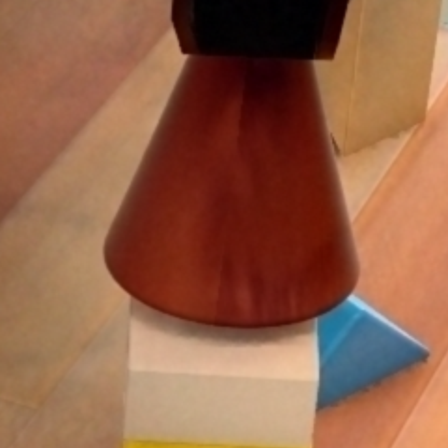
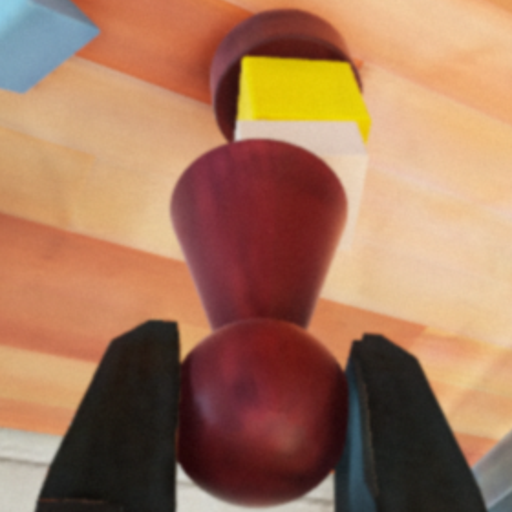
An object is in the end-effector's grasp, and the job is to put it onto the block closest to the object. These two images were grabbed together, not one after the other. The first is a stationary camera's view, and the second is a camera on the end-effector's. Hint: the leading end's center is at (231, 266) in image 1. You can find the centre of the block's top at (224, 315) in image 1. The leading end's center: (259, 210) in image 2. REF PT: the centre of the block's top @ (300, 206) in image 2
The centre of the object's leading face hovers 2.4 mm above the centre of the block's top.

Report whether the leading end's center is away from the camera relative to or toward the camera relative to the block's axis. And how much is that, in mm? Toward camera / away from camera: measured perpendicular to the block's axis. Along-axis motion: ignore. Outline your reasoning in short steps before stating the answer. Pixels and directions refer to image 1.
Image 1: leading end at (231, 266), block at (224, 315)
Image 2: leading end at (259, 210), block at (300, 206)
Let g be the gap along the axis, d the offset away from image 1's camera, and s the offset to the right in image 1
s ≈ 0.4 mm
In image 1 it looks 7.7 mm out along the axis: 0.81 g + 0.59 d = 7.7
In image 2 it looks -9.1 mm across the axis (right is positive): -0.94 d + 0.33 s = -9.1
Solving: g = 2.4 mm, d = 9.8 mm
So: away, 9.8 mm
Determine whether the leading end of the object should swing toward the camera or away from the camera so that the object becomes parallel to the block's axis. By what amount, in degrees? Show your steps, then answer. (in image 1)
Leading end at (231, 266)
30 mm back along its center line: (248, 90)
If it were straight, that would be at (247, 100)
The difference has a component of 10.9 px away from the camera
At about 3.6 px/mm, that's 10.9 / 3.6 = 3.0 mm
Its back end leans asin(3.0 / 30) = 6° that way, so its leading end points toward the camera
So: away, 6°
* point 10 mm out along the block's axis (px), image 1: (229, 262)
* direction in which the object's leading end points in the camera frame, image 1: [-0.13, 0.86, 0.50]
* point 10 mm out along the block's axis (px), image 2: (307, 235)
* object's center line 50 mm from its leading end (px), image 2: (262, 388)
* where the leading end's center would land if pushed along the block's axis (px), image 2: (258, 203)
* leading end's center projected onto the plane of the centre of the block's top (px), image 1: (230, 278)
